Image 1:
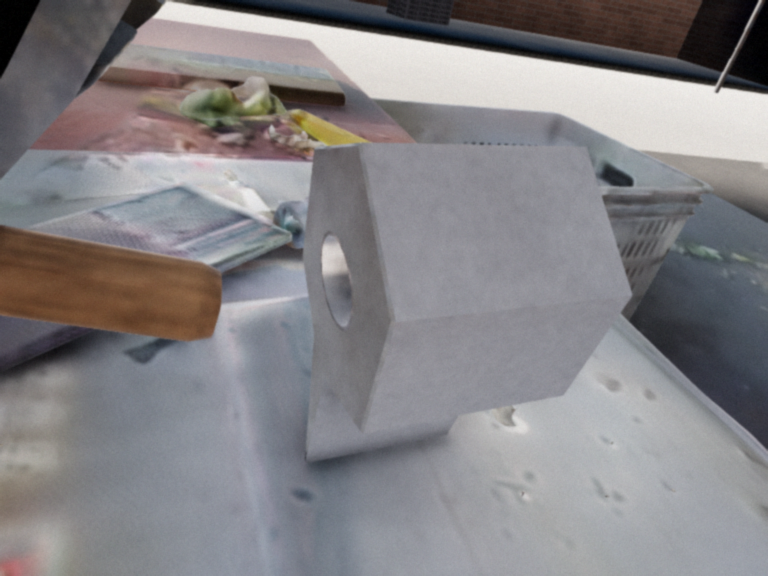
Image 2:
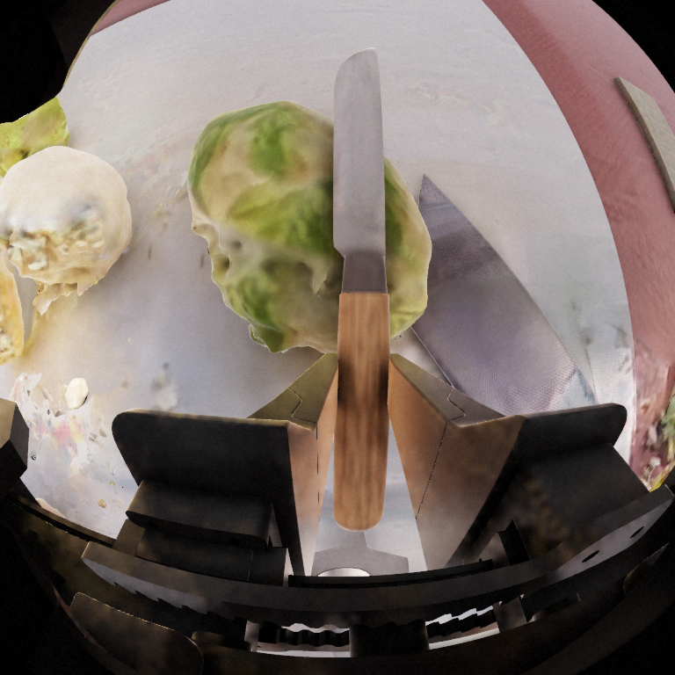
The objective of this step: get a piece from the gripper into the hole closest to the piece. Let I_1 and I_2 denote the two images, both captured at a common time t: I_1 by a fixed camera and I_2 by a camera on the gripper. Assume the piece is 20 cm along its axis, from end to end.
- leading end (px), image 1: (219, 304)
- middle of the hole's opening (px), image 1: (335, 280)
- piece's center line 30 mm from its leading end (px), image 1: (68, 280)
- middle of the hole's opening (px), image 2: (342, 579)
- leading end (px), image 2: (357, 523)
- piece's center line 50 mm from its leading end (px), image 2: (361, 421)
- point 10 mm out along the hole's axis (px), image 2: (340, 562)
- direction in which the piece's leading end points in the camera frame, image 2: [0.00, 0.99, 0.15]
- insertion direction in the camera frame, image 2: [0.09, 0.99, -0.10]
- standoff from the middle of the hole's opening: 23.7 mm
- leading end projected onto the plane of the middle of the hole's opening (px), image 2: (361, 565)
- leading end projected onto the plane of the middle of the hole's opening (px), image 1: (322, 295)
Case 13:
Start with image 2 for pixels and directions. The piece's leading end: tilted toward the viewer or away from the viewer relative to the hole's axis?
away
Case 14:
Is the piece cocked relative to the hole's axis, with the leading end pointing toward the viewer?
no
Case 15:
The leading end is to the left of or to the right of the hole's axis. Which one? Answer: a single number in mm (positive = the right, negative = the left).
8.9
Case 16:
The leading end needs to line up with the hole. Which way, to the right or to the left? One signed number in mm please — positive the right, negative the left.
-8.9
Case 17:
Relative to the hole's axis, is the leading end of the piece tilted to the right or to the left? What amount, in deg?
left, 4.7°
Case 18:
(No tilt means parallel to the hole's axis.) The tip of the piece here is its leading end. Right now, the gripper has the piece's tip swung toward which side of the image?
Left
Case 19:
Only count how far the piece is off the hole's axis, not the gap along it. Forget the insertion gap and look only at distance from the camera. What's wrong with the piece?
Too far from the camera.
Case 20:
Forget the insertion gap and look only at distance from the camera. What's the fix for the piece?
Move it toward the camera.
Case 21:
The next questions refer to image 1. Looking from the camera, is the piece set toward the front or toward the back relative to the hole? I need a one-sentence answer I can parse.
It is set toward the back.
